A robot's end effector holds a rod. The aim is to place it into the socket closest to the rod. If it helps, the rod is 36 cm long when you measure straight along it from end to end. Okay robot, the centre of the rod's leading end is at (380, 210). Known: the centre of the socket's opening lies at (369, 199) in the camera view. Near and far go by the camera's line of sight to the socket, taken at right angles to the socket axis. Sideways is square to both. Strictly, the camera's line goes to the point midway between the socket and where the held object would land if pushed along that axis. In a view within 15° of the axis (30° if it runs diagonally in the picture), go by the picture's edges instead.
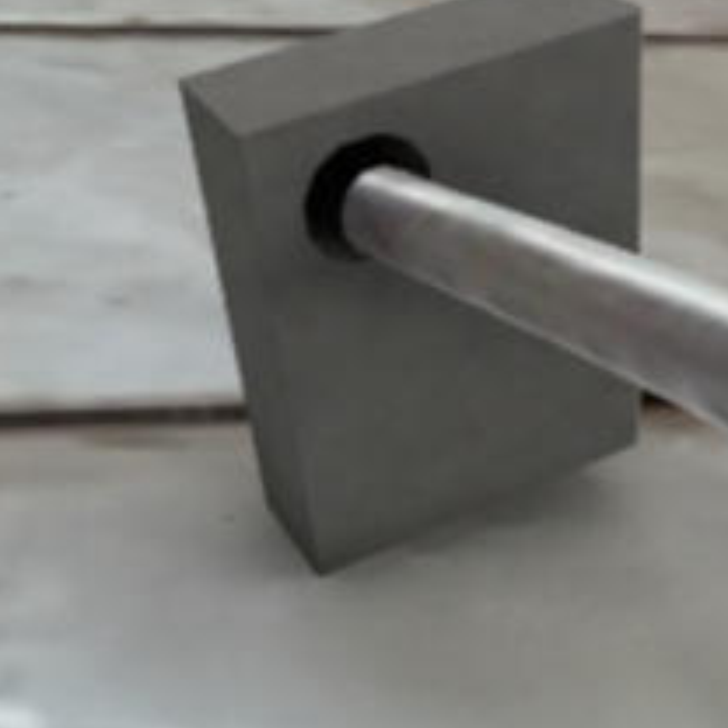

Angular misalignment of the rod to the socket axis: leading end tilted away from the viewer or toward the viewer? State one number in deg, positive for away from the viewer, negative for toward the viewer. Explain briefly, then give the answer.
Leading end at (380, 210)
30 mm back along its center line: (525, 286)
If it were straight, that would be at (528, 338)
The difference has a component of 32.9 px toward the viewer
At about 8.13 px/mm, that's 32.9 / 8.13 = 4.0 mm
Its rear end leans asin(4.0 / 30) = 8° that way, so its leading end points away from the viewer
So: 8
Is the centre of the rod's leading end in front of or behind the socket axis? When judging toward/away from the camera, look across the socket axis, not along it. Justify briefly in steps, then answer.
Leading end at (380, 210), socket at (369, 199)
Gap along the axis ≈ 1.6 mm
Pushed straight in, it lands at (374, 205)
Its miss has a component of 7.7 px away from the viewer
Scale that way ≈ 7.63 px/mm
Offset = 7.7 / 7.63 = 1.0 mm
So: behind
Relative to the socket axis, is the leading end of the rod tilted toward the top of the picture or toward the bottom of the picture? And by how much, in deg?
down, 6°
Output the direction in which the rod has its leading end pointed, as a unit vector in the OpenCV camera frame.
[-0.42, -0.35, 0.83]
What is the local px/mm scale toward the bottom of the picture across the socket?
9.4
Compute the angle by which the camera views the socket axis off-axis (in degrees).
35°
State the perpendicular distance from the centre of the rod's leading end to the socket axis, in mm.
1.0 mm
